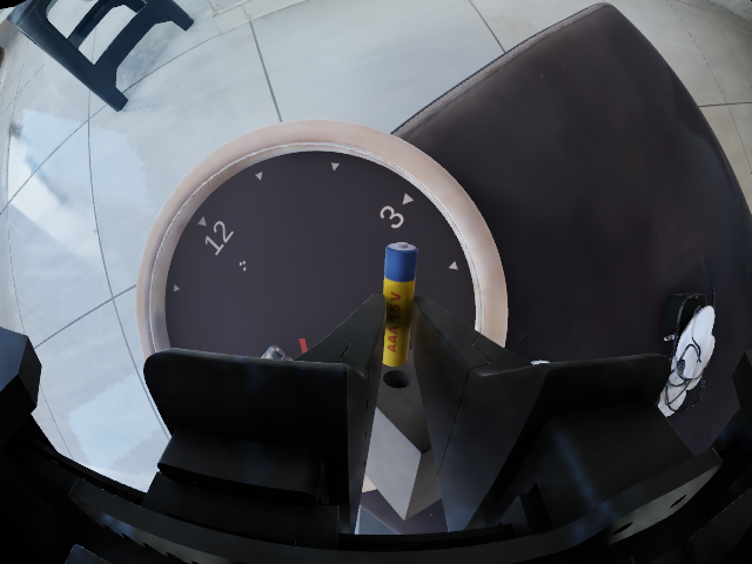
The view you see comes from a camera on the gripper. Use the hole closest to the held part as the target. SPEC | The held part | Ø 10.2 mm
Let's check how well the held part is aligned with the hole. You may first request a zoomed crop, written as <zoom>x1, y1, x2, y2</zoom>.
<zoom>300, 280, 470, 450</zoom>
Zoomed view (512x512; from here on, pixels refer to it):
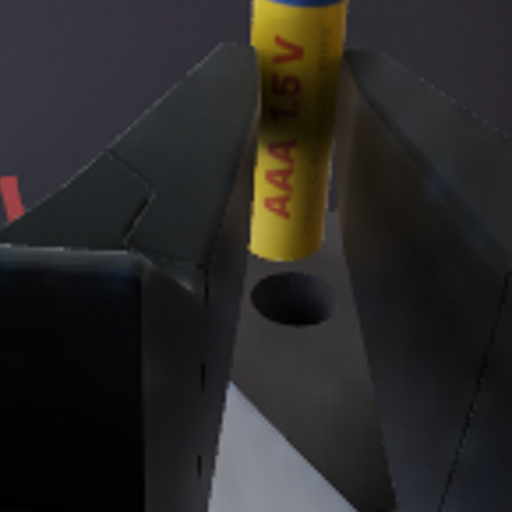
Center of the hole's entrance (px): [294, 298]
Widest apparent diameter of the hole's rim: 88 px
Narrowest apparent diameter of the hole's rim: 53 px
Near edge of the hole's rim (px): [292, 326]
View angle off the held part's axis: 55°
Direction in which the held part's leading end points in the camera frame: [-0.04, 0.93, 0.37]
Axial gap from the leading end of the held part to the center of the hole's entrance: 6.7 mm
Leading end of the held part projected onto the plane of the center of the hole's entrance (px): [277, 282]
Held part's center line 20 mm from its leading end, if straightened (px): [294, 97]

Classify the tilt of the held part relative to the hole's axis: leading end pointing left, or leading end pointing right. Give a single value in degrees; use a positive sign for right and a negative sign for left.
0

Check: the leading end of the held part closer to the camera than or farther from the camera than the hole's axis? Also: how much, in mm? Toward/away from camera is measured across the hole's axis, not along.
2.9 mm farther

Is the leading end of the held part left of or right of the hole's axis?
Left

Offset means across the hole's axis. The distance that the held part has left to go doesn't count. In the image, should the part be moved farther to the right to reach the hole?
Yes
